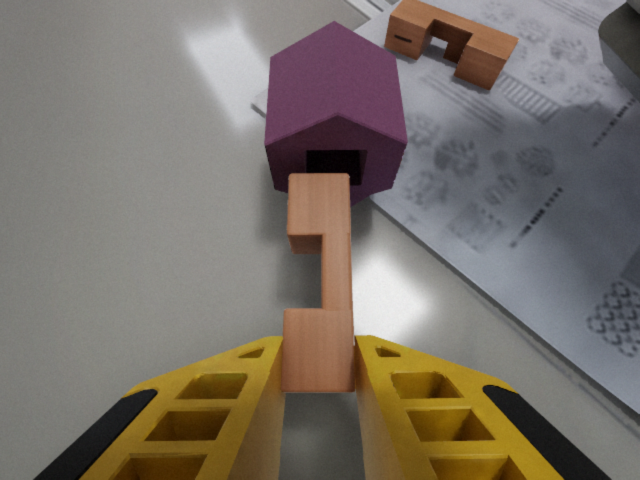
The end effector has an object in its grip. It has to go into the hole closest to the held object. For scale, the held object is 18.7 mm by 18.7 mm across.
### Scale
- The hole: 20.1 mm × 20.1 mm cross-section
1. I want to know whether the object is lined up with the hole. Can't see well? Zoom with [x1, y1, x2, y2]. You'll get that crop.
[130, 110, 450, 430]
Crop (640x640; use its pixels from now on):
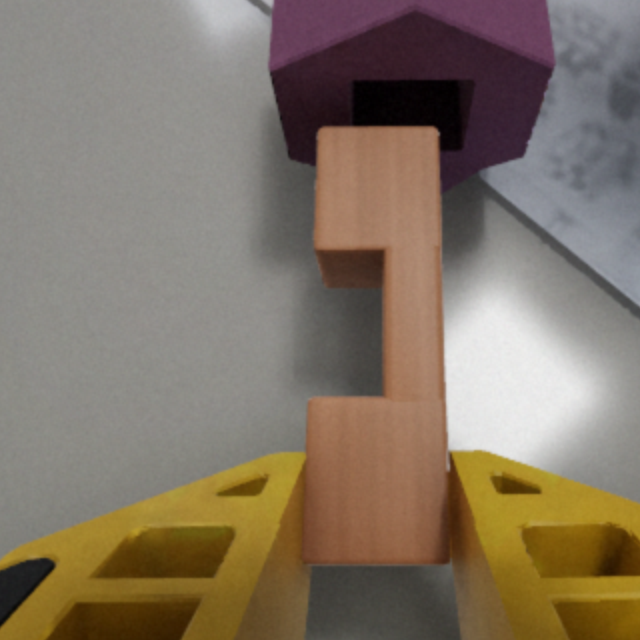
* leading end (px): [378, 153]
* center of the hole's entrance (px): [409, 118]
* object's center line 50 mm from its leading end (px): [377, 468]
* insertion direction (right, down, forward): [-0.01, -0.91, 0.41]
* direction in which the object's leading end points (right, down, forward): [0.00, -0.94, 0.35]
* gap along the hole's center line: 7 mm
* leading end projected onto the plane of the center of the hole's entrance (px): [378, 120]
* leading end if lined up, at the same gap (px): [410, 152]
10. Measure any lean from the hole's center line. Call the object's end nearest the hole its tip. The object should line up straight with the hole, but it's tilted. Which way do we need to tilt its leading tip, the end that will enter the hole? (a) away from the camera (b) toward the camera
a
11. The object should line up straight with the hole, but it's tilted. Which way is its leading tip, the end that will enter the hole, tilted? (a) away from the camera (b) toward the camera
b
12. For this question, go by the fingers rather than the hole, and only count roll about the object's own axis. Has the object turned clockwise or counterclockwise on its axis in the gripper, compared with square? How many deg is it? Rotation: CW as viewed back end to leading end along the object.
0°
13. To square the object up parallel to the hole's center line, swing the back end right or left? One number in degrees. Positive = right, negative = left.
1
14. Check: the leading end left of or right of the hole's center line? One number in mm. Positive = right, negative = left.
-5
